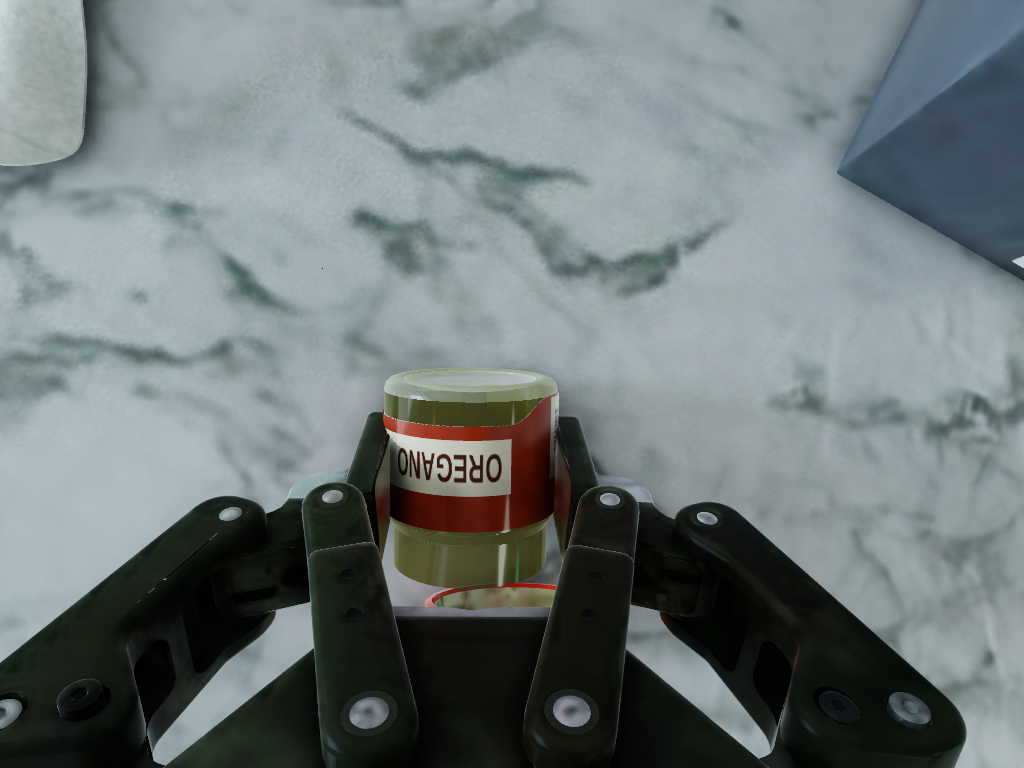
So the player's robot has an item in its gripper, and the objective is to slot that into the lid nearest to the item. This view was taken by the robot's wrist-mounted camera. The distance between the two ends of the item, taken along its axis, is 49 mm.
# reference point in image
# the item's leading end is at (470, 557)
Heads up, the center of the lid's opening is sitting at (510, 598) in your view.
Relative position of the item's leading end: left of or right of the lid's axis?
Left

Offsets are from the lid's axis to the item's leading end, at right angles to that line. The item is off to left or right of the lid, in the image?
Left

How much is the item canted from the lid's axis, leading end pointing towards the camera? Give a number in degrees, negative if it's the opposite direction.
-14

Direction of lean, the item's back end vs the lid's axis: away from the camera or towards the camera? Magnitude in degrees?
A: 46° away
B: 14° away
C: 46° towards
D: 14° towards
D

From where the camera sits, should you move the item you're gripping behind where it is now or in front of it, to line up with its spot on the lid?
In front

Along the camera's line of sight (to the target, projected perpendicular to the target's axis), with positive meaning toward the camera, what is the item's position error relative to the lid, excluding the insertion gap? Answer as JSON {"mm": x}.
{"mm": -5}
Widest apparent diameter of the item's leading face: 151 px
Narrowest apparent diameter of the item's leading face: 59 px
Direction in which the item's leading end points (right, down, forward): [-0.01, 0.99, 0.14]
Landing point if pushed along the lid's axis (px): (470, 595)
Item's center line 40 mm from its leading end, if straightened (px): (469, 406)
